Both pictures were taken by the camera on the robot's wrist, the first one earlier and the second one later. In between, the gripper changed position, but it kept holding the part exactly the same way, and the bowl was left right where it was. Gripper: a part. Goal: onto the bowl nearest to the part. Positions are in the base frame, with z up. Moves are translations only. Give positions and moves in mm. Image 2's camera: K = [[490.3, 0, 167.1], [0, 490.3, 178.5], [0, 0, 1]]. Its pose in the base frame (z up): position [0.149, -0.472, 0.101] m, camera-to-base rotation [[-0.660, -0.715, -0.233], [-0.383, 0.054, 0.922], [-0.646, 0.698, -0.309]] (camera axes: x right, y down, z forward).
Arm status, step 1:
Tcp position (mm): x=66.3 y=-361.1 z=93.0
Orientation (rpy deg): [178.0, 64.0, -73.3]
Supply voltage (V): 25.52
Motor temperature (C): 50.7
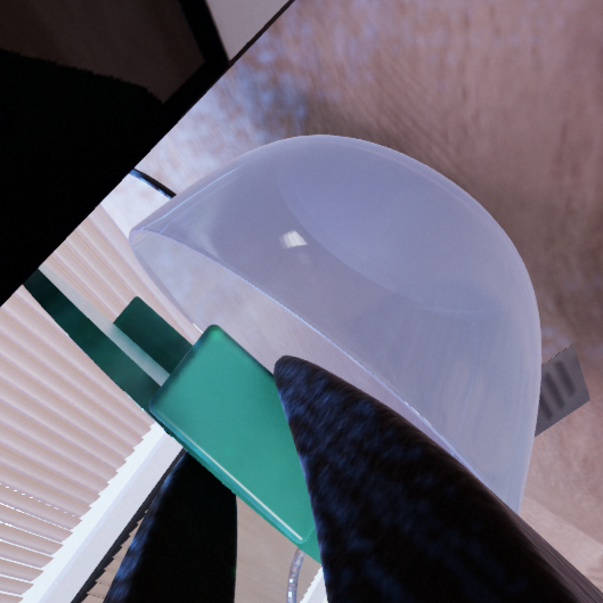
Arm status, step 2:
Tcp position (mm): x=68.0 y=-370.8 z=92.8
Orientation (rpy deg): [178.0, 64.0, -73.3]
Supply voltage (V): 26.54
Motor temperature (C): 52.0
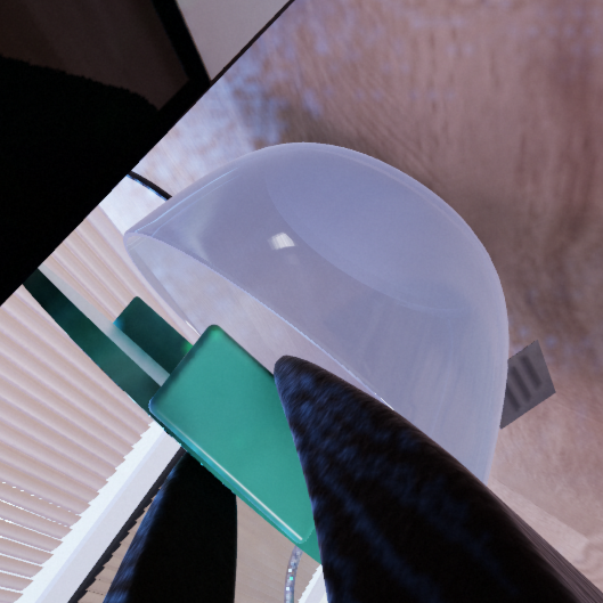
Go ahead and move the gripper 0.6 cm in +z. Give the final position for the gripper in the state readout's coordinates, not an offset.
x=68.0 y=-370.8 z=98.8
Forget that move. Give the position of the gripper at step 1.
x=66.3 y=-361.1 z=93.0
